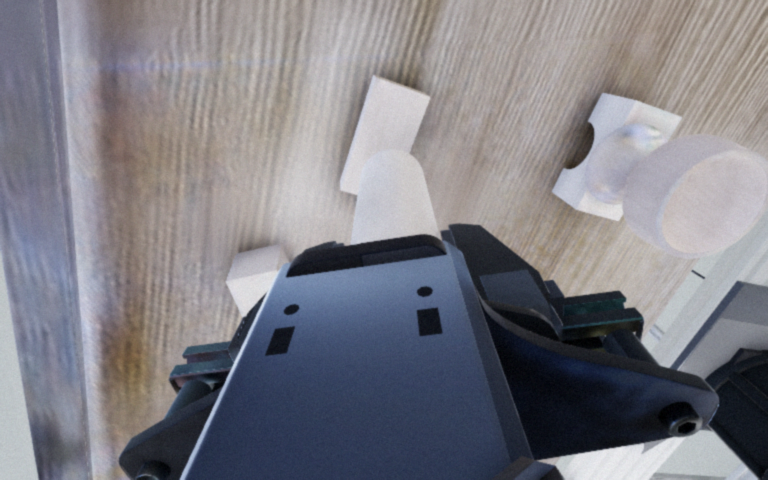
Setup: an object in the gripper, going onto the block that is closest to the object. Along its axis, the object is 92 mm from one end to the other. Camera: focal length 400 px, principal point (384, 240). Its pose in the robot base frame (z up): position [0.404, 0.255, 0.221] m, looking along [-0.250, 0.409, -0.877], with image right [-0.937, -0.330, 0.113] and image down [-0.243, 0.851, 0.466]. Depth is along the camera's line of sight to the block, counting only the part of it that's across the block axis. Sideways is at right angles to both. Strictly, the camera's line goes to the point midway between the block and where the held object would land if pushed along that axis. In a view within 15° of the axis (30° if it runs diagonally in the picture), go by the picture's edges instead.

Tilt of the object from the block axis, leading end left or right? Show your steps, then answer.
Leading end at (392, 180)
50 mm back along its center line: (394, 229)
If it were straight, that would be at (410, 227)
The difference has a component of 15.4 px left
At about 2.79 px/mm, that's 15.4 / 2.79 = 5.5 mm
Its rear end leans asin(5.5 / 50) = 6° that way, so its leading end points right
So: Right
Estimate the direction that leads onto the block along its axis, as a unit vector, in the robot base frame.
[0.00, 0.00, -1.00]
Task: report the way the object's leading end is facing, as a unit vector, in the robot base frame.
[-0.10, -0.05, -0.99]
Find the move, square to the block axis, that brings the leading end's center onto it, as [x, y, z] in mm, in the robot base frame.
[3.5, -7.9, 0.0]
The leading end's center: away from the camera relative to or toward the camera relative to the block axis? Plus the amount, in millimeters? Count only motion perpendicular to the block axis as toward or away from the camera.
Away, 8.3 mm
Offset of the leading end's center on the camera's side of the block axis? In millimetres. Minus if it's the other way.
-8.3
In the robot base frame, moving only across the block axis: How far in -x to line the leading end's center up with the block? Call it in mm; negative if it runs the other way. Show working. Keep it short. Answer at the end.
Move right ≈ 2.6 mm, along [-0.75, -0.66, 0.00]
Move away from the camera ≈ -8.3 mm, along [-0.66, 0.75, 0.00]
x: 2.6 × -0.75 + -8.3 × -0.66 = 3.5 mm
So: -3.5
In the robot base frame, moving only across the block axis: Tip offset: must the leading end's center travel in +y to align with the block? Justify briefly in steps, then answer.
Move right ≈ 2.6 mm, along [-0.75, -0.66, 0.00]
Move away from the camera ≈ -8.3 mm, along [-0.66, 0.75, 0.00]
y: 2.6 × -0.66 + -8.3 × 0.75 = -7.9 mm
So: No
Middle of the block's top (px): (383, 145)
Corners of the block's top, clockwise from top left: (375, 77), (431, 97), (390, 205), (339, 190)
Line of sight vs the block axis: 16 degrees
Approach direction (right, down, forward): [-0.11, -0.47, 0.88]
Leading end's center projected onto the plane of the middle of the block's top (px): (385, 162)
